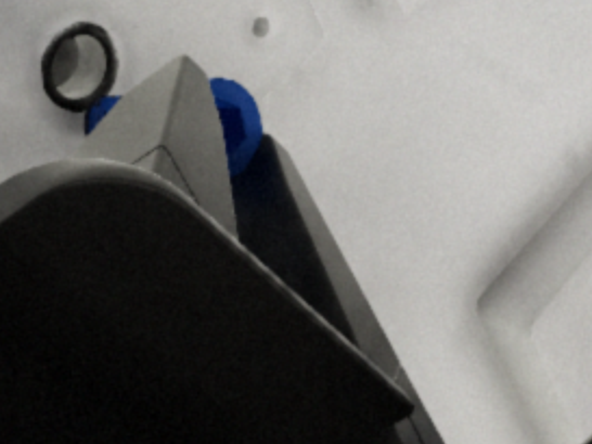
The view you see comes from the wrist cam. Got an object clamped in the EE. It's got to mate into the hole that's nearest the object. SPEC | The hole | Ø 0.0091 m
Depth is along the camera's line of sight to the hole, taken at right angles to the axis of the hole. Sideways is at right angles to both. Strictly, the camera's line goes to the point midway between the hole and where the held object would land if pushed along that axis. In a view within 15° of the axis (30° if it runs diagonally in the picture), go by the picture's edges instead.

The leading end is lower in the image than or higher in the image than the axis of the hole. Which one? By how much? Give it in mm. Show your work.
Leading end at (107, 124), hole at (80, 67)
Gap along the axis ≈ 4.6 mm
Pushed straight in, it lands at (91, 117)
Its miss has a component of 43.3 px toward the bottom of the picture
Scale that way ≈ 7.1 px/mm
Offset = 43.3 / 7.1 = 6.1 mm
So: 6.1 mm lower
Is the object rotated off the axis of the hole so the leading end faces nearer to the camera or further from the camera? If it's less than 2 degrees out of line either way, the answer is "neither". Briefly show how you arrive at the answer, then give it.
Leading end at (107, 124)
20 mm back along its center line: (186, 127)
If it were straight, that would be at (188, 156)
The difference has a component of 9.5 px nearer to the camera
At about 6.31 px/mm, that's 9.5 / 6.31 = 1.5 mm
Its tail end leans asin(1.5 / 20) = 4° that way, so its leading end points further from the camera
So: Further
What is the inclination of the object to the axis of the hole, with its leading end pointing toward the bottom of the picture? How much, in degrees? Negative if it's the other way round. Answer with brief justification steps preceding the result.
Leading end at (107, 124)
20 mm back along its center line: (186, 127)
If it were straight, that would be at (188, 156)
The difference has a component of 27.3 px toward the top of the picture
At about 7.98 px/mm, that's 27.3 / 7.98 = 3.4 mm
Its tail end leans asin(3.4 / 20) = 10° that way, so its leading end points toward the bottom of the picture
So: 10
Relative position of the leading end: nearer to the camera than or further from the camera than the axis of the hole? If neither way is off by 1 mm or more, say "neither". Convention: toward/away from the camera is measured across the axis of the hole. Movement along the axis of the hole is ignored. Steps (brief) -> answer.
Leading end at (107, 124), hole at (80, 67)
Gap along the axis ≈ 4.6 mm
Pushed straight in, it lands at (91, 117)
Its miss has a component of 27.7 px further from the camera
Scale that way ≈ 5.96 px/mm
Offset = 27.7 / 5.96 = 4.6 mm
So: Further
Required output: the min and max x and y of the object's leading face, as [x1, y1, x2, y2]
[82, 95, 131, 152]
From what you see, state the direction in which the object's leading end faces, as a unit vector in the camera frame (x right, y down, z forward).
[-0.55, 0.11, 0.83]
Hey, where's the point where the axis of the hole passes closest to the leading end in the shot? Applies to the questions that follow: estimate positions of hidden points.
(96, 72)
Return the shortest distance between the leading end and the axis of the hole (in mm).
7.7
